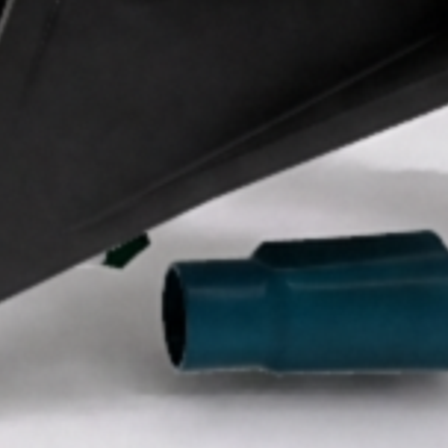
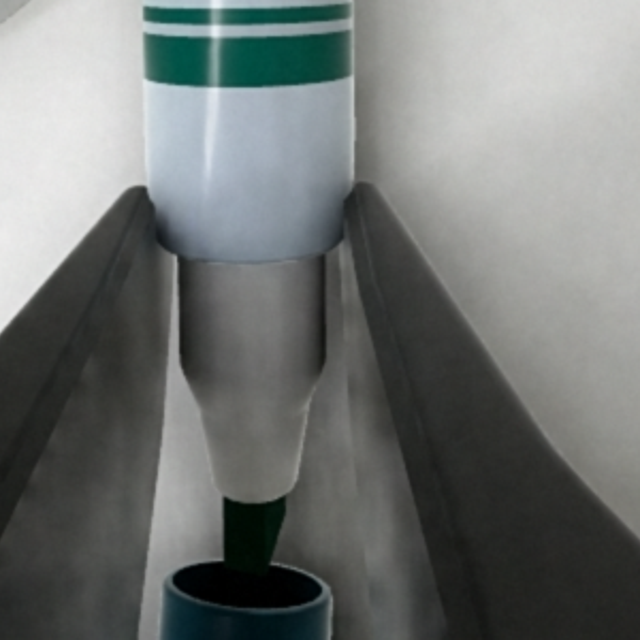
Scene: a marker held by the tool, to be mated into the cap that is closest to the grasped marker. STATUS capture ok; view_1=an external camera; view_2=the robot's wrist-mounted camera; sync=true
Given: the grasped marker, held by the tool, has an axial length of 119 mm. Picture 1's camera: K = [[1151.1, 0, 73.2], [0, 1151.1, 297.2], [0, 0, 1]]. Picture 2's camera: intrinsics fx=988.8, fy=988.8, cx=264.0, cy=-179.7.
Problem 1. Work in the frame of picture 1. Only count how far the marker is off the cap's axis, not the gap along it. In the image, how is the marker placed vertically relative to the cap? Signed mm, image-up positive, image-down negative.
+9.0 mm

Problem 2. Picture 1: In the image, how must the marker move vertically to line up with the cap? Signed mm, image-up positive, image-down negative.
-9.0 mm

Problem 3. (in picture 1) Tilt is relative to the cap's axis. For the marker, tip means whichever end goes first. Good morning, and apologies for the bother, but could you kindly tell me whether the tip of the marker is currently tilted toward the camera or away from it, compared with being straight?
Away

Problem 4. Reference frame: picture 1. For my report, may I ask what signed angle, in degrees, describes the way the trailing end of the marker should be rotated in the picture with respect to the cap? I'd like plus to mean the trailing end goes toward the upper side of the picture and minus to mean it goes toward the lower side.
-14°

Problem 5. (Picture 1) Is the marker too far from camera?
No

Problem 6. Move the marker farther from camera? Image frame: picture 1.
Yes
